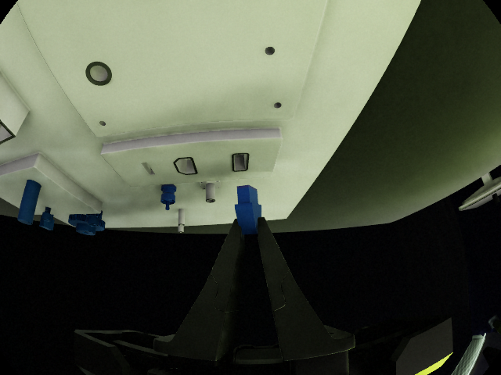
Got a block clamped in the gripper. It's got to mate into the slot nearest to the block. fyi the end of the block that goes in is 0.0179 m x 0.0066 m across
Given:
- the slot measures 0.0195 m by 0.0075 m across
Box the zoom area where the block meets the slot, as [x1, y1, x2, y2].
[190, 120, 340, 270]
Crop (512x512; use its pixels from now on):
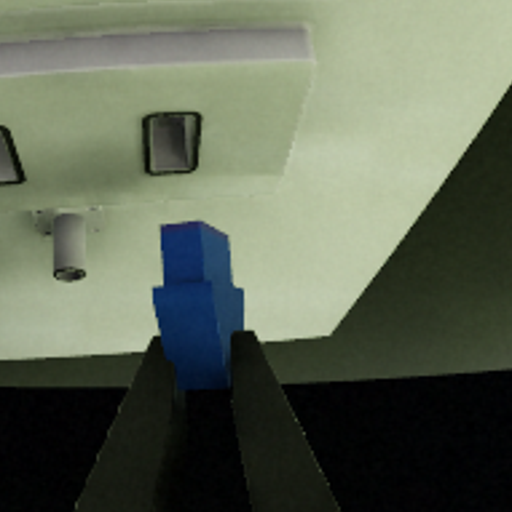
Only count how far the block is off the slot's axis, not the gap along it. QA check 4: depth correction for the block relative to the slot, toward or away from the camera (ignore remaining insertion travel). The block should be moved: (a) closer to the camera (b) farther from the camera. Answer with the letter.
b
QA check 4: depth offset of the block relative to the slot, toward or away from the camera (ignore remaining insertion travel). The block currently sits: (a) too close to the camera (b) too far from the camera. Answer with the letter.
a
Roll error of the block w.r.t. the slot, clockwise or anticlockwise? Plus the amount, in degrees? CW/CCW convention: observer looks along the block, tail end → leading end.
Anticlockwise, 21 degrees
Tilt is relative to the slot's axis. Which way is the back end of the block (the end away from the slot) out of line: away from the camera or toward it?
Away from the camera
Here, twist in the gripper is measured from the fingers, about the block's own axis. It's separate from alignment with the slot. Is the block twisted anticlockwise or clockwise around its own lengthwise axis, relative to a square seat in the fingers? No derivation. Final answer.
Anticlockwise
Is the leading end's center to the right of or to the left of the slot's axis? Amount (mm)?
Right, 2.9 mm
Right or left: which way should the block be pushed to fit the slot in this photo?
It should be pushed to the left.
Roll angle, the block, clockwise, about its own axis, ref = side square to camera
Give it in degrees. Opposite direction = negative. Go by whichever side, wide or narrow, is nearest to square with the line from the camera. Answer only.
-16
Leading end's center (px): (196, 230)
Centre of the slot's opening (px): (171, 145)
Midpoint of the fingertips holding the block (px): (210, 338)
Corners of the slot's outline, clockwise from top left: (151, 118), (192, 116), (189, 169), (152, 171)
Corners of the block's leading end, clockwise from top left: (159, 225), (200, 219), (228, 235), (193, 239)
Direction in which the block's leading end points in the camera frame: [-0.08, -0.98, 0.16]
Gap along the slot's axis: 24.2 mm
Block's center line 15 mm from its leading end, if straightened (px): (205, 316)
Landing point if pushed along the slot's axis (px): (183, 109)
